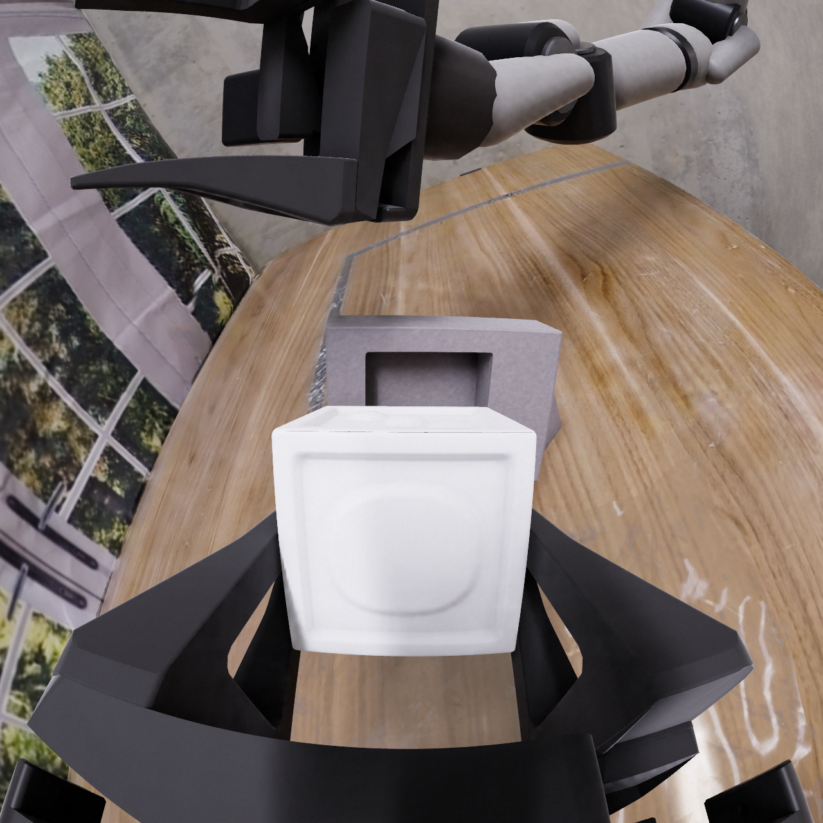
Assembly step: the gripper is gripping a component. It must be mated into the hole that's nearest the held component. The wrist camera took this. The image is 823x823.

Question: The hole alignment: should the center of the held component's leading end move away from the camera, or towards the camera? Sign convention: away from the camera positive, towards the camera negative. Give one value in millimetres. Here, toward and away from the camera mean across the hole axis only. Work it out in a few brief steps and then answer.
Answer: Leading end at (406, 487), hole at (428, 413)
Gap along the axis ≈ 48.2 mm
Pushed straight in, it lands at (391, 426)
Its miss has a component of 0.7 px away from the camera
Scale that way ≈ 2.11 px/mm
Offset = 0.7 / 2.11 = 0.3 mm
Answer: -0.3
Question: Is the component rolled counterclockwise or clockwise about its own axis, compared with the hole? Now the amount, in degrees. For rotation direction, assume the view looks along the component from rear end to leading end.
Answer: 1° counterclockwise
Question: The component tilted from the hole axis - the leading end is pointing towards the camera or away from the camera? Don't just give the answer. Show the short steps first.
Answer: Leading end at (406, 487)
50 mm back along its center line: (403, 552)
If it were straight, that would be at (435, 601)
The difference has a component of 48.6 px towards the camera
At about 3.09 px/mm, that's 48.6 / 3.09 = 15.7 mm
Its rear end leans asin(15.7 / 50) = 18° that way, so its leading end points away from the camera
Answer: Away
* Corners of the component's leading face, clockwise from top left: (324, 405), (488, 406), (481, 559), (330, 558)
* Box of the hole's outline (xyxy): [365, 352, 493, 469]
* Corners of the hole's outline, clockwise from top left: (365, 352), (493, 352), (480, 465), (366, 469)
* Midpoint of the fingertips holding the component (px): (405, 508)
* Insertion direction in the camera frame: [-0.14, -0.38, 0.91]
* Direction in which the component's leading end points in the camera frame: [0.00, -0.10, 0.99]
